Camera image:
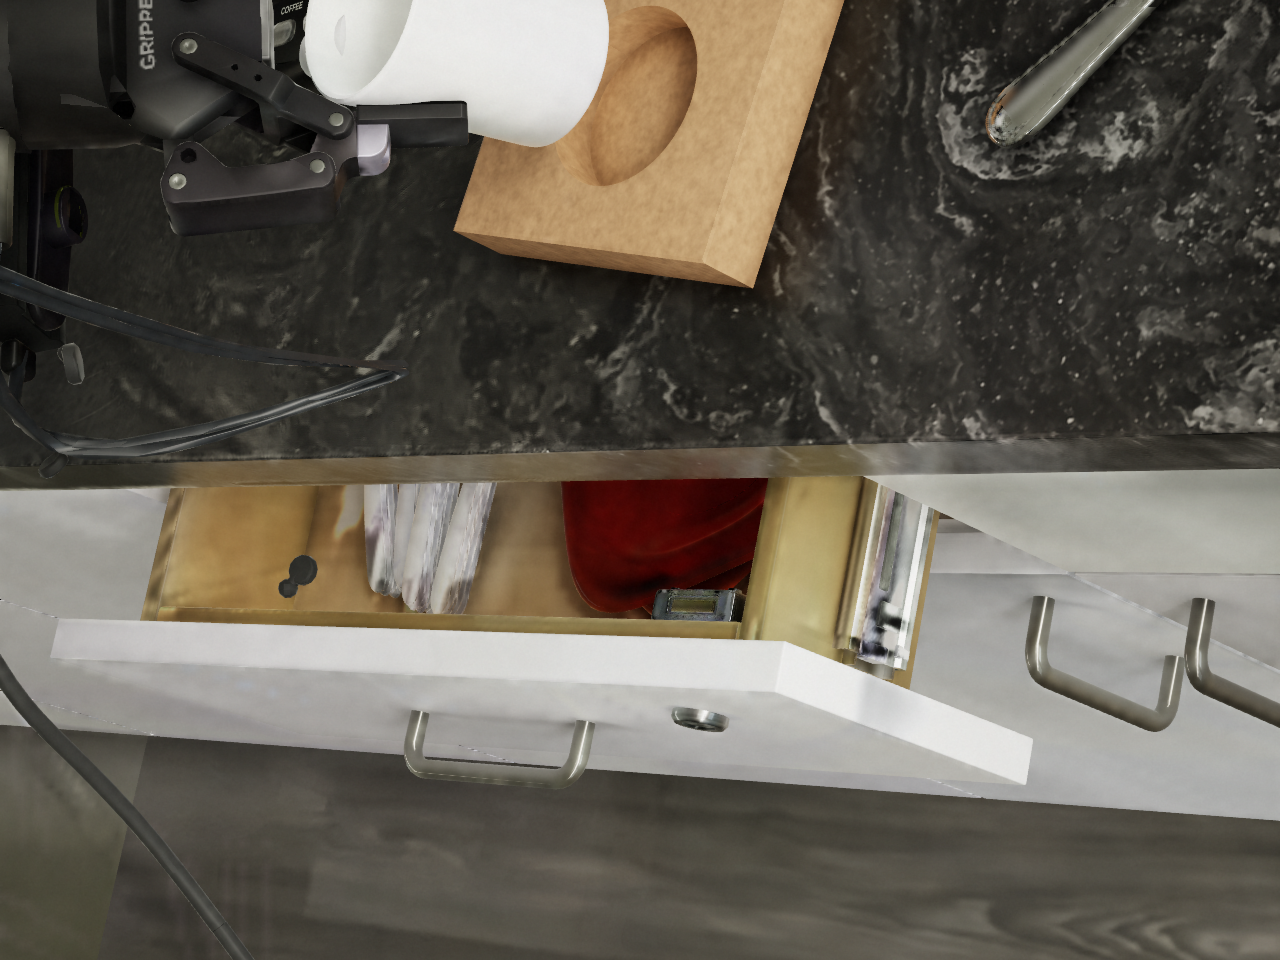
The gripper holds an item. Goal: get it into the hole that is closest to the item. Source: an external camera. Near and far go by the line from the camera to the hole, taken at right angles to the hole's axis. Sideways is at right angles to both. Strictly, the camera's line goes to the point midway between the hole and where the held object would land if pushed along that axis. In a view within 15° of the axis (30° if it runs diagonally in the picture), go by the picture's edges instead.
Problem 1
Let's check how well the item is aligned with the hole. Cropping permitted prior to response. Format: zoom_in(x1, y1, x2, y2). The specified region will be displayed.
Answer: zoom_in(400, 0, 860, 460)
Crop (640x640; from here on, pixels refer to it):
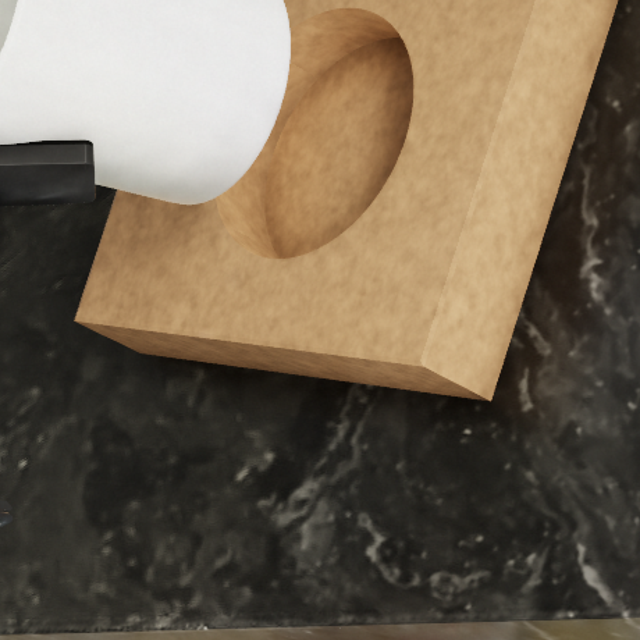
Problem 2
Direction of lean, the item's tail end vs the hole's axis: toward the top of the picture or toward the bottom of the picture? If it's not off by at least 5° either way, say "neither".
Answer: down
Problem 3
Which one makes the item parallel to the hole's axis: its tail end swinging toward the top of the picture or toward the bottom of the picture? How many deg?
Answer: 10° up
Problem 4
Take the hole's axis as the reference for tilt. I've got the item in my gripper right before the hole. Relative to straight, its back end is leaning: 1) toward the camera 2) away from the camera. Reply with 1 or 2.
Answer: 2
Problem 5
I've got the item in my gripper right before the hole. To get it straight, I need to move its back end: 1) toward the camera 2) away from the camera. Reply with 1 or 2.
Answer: 1
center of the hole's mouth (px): [311, 132]
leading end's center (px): [219, 85]
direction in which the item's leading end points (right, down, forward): [0.78, 0.17, 0.60]
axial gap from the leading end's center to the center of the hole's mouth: 35.6 mm
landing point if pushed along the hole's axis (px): [311, 137]
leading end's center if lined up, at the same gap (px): [219, 81]
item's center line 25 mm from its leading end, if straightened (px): [151, 48]
